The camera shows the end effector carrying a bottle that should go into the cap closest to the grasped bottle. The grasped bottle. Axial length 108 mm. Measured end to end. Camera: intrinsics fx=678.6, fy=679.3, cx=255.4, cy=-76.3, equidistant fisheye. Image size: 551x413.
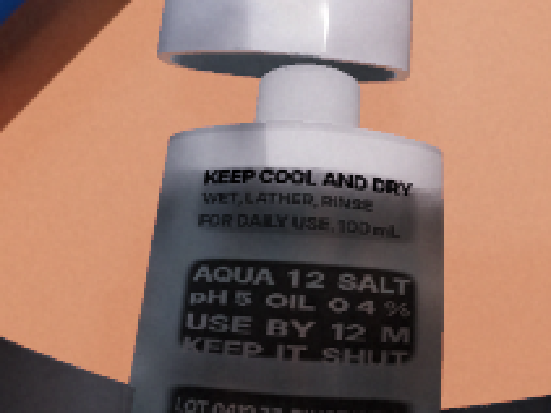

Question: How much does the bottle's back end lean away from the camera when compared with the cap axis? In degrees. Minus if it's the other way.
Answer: -17
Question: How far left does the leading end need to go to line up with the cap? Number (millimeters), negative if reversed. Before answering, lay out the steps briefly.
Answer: Leading end at (310, 87), cap at (281, 67)
Gap along the axis ≈ 3.5 mm
Pushed straight in, it lands at (311, 68)
Its miss has a component of 30.2 px right
Scale that way ≈ 5.66 px/mm
Offset = 30.2 / 5.66 = 5.3 mm
=> 5.3
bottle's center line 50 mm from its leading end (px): (285, 381)
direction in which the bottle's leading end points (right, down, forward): [0.10, -0.77, 0.63]
